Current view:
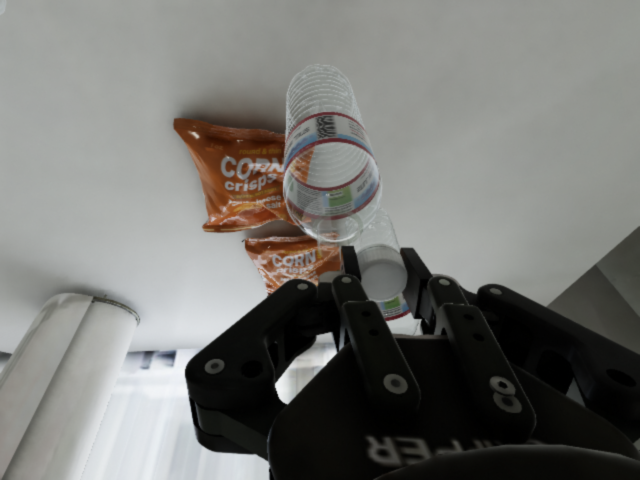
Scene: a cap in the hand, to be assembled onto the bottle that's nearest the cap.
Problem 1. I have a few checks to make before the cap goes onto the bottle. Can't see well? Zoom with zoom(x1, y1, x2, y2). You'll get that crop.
zoom(240, 150, 460, 370)
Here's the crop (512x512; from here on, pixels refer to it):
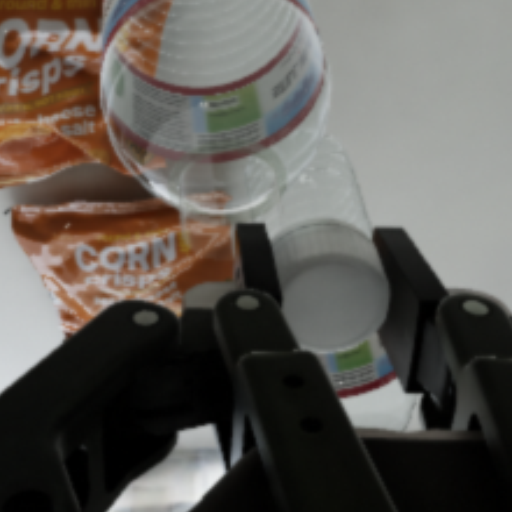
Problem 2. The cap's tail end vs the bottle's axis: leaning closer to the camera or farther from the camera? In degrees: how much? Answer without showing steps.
closer, 19°
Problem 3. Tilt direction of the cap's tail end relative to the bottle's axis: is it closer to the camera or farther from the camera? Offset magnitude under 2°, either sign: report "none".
closer
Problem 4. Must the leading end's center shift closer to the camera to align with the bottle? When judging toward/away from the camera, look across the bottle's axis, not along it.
yes
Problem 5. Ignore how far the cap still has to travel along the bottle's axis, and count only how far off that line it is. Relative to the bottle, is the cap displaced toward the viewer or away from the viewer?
Away from the viewer
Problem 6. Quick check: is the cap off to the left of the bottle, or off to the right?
It's off to the right.
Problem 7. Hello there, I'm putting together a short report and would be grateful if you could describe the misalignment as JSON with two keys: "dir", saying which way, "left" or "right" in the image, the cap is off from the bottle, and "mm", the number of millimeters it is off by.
{"dir": "right", "mm": 17.9}
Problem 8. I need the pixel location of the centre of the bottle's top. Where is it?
(227, 187)
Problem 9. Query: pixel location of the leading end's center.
(318, 269)
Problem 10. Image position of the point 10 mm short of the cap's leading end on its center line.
(325, 294)
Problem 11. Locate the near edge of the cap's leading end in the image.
(311, 218)
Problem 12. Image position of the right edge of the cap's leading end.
(379, 259)
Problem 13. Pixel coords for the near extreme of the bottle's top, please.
(217, 144)
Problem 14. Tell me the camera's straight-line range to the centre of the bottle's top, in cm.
17.6 cm
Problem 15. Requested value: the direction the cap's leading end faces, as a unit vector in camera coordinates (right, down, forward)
[0.02, -0.50, 0.87]
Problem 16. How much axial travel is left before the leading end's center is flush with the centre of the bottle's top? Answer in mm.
21.6 mm
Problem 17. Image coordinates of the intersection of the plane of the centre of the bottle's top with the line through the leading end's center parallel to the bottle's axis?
(303, 202)
